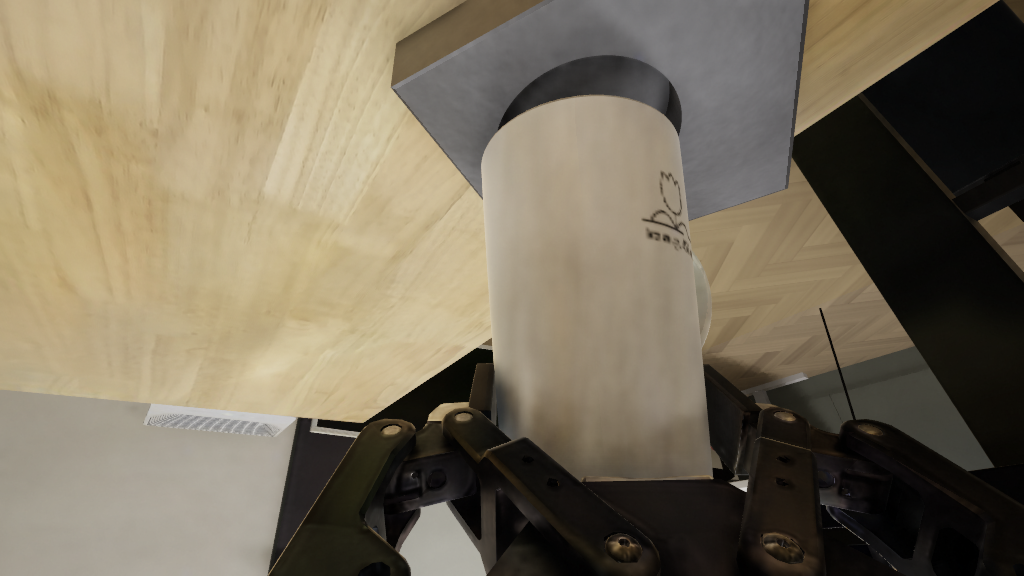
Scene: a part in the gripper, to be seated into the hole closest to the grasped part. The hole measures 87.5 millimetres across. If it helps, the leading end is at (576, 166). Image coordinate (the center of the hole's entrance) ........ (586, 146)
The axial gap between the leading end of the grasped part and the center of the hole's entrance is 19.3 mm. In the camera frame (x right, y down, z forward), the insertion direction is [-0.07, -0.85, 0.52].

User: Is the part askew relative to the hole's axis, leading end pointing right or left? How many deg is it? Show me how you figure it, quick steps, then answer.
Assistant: Leading end at (576, 166)
50 mm back along its center line: (585, 272)
If it were straight, that would be at (597, 258)
The difference has a component of 15.0 px left
At about 2.62 px/mm, that's 15.0 / 2.62 = 5.7 mm
Its back end leans asin(5.7 / 50) = 7° that way, so its leading end points right
Final answer: right, 7 degrees
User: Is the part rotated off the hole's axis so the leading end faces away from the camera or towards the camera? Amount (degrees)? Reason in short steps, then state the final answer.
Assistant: If it were straight, the part would be seen about 44° from end-on
It's seen about 55° from end-on
Its back end leans 55 - 44 = 11° away from the camera, so its leading end points towards the camera
Final answer: towards, 11 degrees
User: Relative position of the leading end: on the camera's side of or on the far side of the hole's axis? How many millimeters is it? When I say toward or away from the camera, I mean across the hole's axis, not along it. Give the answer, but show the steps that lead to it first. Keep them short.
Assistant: Leading end at (576, 166), hole at (586, 146)
Gap along the axis ≈ 19.3 mm
Pushed straight in, it lands at (570, 137)
Its miss has a component of 13.8 px towards the camera
Scale that way ≈ 1.67 px/mm
Offset = 13.8 / 1.67 = 8.3 mm
Final answer: camera's side, 8.3 mm
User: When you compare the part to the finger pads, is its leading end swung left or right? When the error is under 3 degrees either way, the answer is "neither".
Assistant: neither
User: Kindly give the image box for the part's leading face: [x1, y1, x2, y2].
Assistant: [481, 92, 678, 213]
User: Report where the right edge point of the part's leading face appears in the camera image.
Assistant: (678, 146)
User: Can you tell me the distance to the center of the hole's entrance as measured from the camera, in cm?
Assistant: 21.5 cm
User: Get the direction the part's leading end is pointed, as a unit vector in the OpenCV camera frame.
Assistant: [-0.02, -0.94, 0.33]
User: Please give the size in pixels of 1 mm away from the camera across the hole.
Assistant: 1.6
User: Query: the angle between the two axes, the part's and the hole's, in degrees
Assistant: 13 degrees
